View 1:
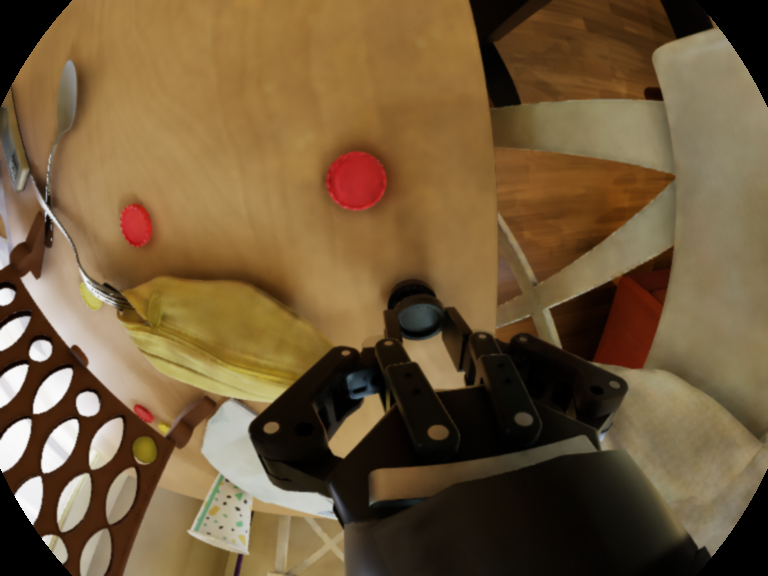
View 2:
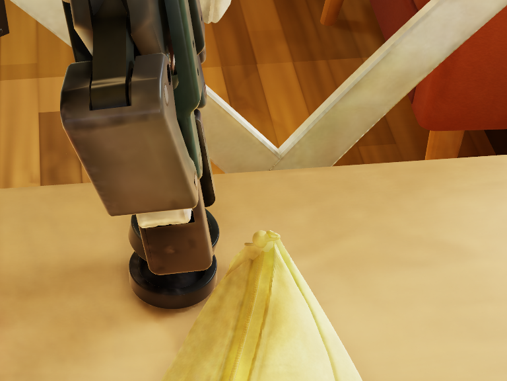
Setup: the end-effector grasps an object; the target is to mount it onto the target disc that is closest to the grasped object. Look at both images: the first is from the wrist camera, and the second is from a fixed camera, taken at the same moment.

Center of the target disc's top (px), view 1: (412, 306)
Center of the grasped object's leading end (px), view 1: (418, 314)
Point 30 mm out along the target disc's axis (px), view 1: (417, 336)
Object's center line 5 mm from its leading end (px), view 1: (419, 320)
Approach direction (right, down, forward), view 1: [0.00, -0.47, 0.88]
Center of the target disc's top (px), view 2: (172, 263)
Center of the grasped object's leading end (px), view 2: (172, 240)
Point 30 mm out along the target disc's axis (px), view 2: (171, 199)
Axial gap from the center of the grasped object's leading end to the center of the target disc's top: 8.9 mm
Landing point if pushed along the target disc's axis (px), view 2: (172, 258)
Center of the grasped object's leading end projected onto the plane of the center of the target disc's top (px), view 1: (417, 306)
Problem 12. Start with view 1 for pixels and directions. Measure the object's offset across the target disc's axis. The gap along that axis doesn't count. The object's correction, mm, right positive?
-2.6 mm
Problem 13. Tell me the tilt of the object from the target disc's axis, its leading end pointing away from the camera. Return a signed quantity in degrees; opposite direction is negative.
-11.2
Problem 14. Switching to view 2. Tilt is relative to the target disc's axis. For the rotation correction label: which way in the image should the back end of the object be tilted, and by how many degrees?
Left, 11.2°
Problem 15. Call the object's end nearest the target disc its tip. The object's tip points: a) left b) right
a
